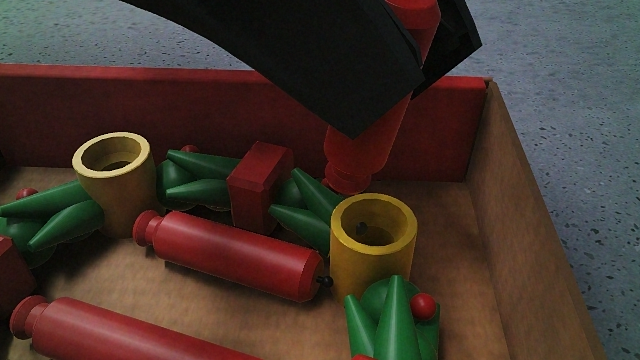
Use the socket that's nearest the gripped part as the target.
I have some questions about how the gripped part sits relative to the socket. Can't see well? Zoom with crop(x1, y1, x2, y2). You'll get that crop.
crop(230, 80, 440, 290)
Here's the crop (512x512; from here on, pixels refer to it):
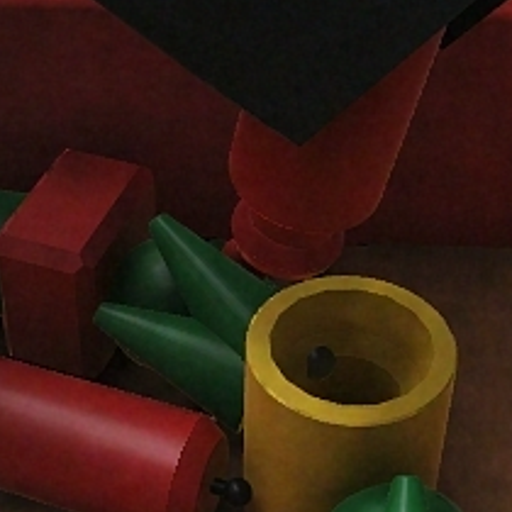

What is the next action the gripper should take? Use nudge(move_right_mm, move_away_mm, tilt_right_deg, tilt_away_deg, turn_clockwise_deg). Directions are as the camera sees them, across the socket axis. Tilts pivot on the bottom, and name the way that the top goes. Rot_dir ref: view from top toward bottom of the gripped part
nudge(8.2, -1.0, -11, 6, 0)

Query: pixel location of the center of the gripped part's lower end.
(284, 241)

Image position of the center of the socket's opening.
(351, 344)

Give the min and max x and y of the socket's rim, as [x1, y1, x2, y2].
[270, 289, 432, 405]

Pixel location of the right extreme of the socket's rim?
(434, 350)

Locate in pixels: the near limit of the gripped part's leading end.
(279, 283)

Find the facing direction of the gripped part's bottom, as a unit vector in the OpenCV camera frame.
[-0.17, 0.67, 0.73]

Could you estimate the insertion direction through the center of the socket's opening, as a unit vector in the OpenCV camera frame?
[0.00, 0.76, 0.65]

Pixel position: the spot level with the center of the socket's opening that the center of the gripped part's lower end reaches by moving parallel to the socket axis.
(280, 332)
